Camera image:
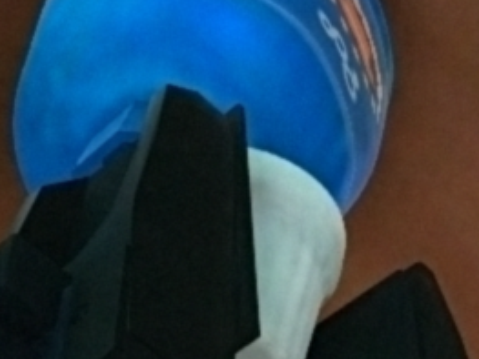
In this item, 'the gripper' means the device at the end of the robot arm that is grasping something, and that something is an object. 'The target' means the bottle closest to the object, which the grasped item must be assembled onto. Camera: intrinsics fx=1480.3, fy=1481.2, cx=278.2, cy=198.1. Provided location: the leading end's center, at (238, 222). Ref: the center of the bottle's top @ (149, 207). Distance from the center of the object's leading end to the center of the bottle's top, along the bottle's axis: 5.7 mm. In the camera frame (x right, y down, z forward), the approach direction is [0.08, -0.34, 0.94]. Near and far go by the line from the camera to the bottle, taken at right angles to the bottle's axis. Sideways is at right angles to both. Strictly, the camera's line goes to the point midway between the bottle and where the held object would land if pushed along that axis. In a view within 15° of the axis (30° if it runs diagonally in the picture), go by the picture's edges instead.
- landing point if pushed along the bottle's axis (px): (242, 205)
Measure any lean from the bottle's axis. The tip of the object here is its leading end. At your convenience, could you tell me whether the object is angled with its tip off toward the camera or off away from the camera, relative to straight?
Toward
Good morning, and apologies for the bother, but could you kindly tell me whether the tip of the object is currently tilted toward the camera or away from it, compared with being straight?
Toward
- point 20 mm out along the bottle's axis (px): (119, 272)
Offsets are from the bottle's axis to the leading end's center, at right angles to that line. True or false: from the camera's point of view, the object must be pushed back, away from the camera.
True
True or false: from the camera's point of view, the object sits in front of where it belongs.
True
